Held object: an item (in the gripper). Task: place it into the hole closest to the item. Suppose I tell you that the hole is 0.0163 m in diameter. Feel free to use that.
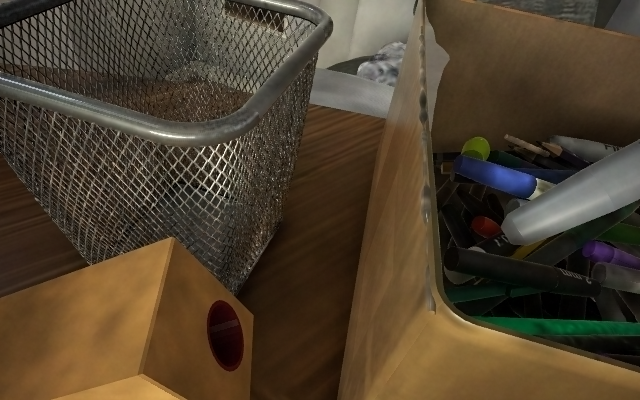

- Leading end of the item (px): (505, 235)
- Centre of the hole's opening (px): (226, 334)
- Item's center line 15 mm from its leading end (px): (567, 205)
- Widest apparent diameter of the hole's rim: 63 px
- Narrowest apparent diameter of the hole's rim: 31 px
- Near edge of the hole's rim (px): (210, 340)
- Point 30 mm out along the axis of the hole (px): (331, 304)
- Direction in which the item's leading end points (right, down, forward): [-0.80, 0.50, 0.32]
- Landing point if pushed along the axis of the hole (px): (232, 317)
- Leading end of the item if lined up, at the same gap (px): (516, 250)
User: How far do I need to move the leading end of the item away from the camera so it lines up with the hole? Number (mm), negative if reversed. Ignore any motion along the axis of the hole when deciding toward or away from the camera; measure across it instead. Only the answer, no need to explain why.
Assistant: -5.3
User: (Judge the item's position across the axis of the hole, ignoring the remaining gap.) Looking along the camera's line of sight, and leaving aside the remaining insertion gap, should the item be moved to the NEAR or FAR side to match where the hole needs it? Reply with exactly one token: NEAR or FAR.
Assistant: NEAR
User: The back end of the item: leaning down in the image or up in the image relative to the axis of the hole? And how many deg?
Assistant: 10° up
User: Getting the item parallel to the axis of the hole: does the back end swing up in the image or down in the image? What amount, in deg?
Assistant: 10° down
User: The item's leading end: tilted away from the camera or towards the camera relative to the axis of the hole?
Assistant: Away
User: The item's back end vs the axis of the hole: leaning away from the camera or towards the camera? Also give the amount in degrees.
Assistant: 10° towards
